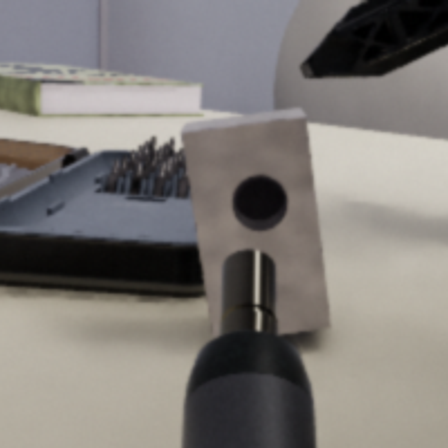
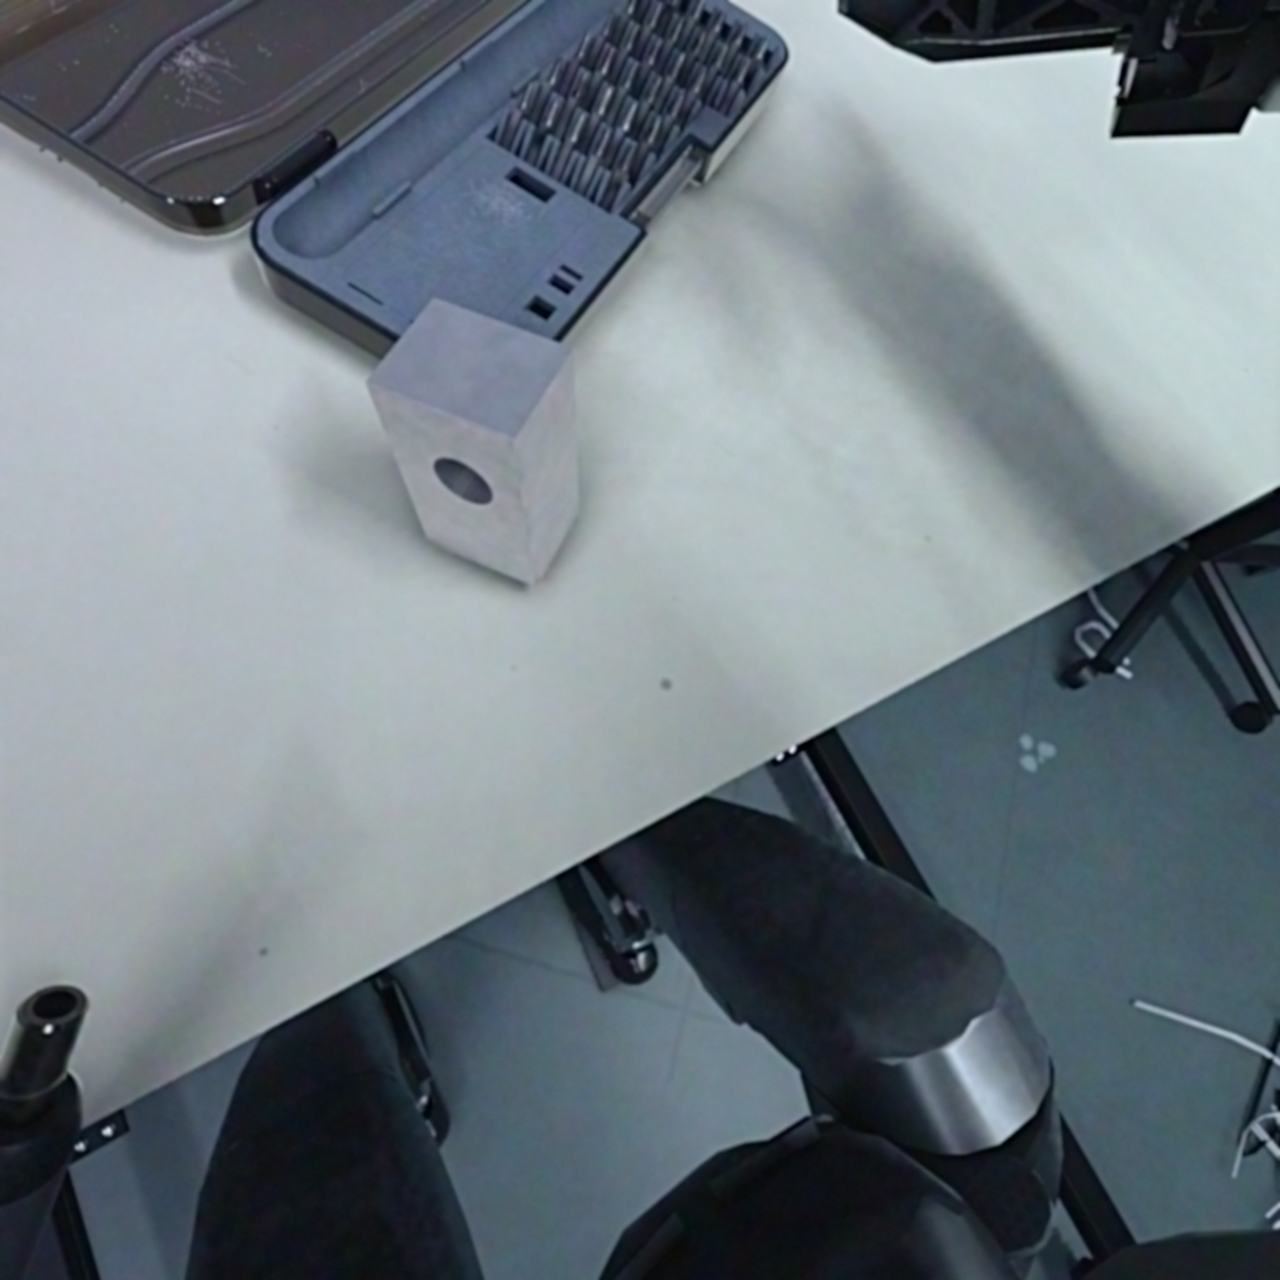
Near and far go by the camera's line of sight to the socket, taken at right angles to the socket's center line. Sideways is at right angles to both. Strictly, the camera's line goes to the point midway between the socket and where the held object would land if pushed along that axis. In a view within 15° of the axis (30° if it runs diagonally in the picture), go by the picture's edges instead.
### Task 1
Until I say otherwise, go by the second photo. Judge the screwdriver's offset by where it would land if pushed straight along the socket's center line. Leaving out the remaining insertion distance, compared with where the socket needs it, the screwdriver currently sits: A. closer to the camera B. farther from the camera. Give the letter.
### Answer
A
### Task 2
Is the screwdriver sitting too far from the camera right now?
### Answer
No
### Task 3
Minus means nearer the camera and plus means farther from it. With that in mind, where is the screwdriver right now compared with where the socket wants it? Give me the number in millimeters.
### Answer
-6 mm
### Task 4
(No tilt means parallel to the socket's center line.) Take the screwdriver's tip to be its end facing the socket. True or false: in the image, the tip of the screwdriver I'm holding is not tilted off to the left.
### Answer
False
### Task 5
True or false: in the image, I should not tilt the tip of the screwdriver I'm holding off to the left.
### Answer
True
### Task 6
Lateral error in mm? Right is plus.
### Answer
-6 mm
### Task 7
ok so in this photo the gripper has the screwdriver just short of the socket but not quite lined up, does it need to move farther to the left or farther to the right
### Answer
farther to the right
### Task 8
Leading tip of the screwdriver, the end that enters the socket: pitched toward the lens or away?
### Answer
Toward the lens
